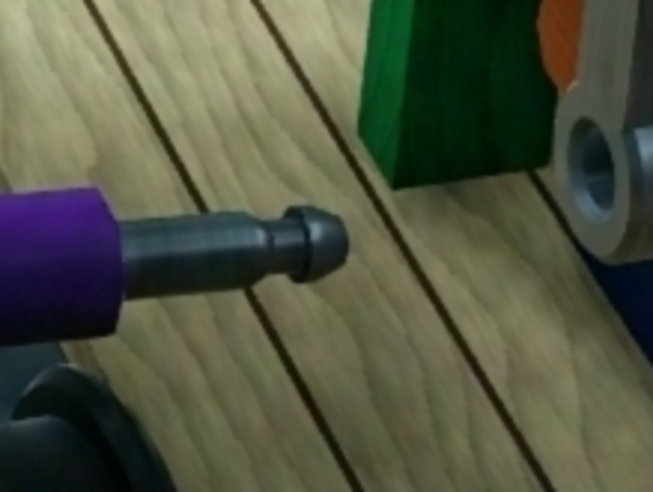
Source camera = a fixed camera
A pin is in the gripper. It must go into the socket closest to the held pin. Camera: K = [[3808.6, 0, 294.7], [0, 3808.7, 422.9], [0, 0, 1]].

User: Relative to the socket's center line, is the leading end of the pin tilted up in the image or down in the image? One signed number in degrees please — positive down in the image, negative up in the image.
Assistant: +4
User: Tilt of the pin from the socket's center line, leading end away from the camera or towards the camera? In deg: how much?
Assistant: Away, 4°
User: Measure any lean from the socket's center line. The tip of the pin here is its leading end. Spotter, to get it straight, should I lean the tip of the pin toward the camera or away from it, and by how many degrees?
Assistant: Toward the camera, 4°
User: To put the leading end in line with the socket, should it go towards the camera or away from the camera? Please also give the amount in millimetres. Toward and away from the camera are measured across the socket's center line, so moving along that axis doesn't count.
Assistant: Towards, 2.2 mm
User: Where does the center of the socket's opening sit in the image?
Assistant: [591, 170]
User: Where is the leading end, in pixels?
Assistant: [338, 241]
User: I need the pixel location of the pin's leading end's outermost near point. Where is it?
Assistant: [352, 239]
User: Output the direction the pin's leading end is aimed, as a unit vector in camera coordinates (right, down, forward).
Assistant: [0.91, -0.10, 0.40]
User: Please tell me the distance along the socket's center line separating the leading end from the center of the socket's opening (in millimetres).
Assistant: 20.9 mm
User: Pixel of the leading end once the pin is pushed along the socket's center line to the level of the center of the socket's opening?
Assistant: [584, 199]
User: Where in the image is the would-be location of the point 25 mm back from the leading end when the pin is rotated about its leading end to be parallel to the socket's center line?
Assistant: [27, 293]
